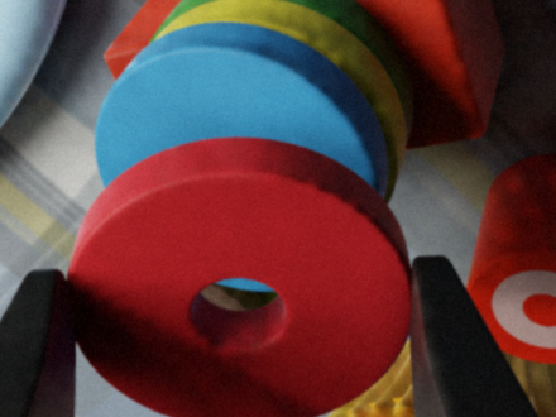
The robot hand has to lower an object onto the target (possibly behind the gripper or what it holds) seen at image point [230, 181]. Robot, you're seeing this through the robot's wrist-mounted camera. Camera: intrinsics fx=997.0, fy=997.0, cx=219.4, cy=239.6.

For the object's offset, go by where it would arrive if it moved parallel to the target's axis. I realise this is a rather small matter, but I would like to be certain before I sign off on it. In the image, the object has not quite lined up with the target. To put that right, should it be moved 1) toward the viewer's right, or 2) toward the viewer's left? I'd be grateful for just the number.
2
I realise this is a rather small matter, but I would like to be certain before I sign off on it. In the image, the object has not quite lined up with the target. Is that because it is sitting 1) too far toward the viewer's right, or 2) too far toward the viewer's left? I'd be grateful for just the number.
1
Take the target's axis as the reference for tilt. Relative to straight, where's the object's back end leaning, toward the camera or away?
It's leaning toward the camera.
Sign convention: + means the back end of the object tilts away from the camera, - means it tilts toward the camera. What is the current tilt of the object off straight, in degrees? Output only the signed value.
-8
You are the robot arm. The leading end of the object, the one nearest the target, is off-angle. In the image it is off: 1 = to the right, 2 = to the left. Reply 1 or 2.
2
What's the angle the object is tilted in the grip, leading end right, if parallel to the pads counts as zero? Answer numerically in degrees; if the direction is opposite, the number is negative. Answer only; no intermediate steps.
0
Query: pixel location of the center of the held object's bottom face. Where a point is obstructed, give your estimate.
(240, 275)
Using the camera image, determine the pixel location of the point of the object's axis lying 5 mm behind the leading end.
(239, 300)
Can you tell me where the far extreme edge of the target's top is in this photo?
(186, 274)
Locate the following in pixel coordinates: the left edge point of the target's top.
(95, 113)
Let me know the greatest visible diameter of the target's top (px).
300 px
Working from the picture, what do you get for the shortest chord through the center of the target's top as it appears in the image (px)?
227 px
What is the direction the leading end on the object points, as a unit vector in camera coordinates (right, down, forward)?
[0.04, -0.63, 0.78]
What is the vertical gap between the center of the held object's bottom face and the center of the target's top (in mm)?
18.6 mm
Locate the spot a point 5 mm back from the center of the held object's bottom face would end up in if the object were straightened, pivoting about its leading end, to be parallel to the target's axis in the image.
(228, 300)
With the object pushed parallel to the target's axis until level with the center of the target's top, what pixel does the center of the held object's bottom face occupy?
(279, 192)
